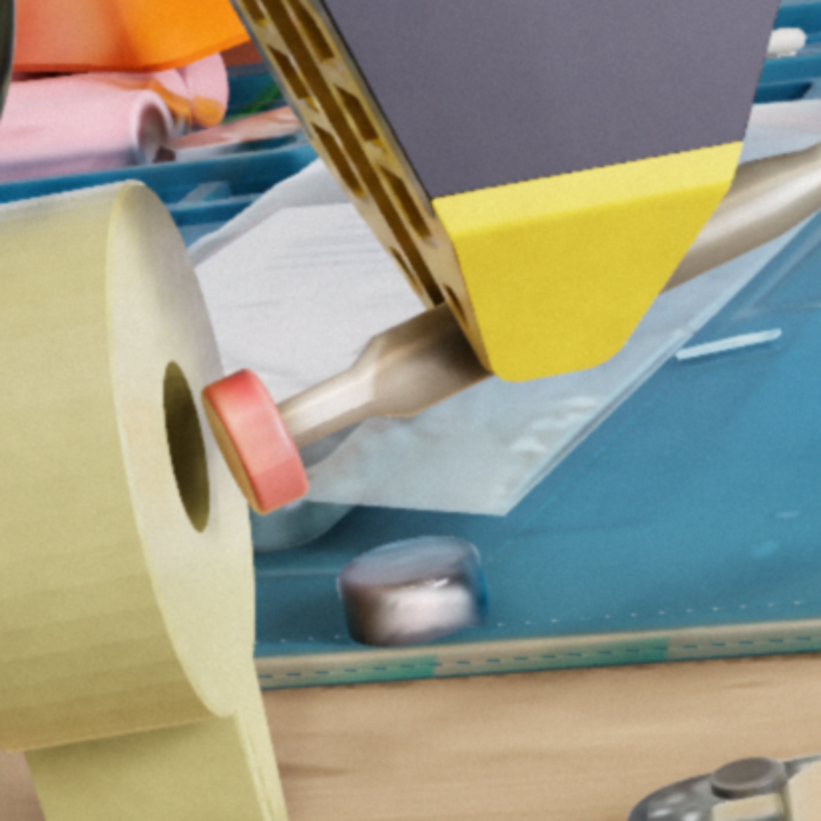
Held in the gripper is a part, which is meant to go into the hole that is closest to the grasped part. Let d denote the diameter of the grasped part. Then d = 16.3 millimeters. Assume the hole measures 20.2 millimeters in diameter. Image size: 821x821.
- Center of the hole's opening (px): (186, 446)
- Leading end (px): (228, 453)
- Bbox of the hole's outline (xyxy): [163, 361, 209, 532]
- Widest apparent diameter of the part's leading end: 142 px
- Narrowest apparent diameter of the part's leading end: 16 px
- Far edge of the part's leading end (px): (223, 460)
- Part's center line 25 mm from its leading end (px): (422, 362)
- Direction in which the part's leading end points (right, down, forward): [-0.89, 0.42, -0.15]
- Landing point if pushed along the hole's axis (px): (186, 461)
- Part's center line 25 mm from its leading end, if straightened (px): (439, 416)
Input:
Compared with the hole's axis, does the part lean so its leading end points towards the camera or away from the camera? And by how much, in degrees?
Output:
18 degrees towards
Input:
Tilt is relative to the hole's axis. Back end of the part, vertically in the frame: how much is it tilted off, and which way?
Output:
15°, up
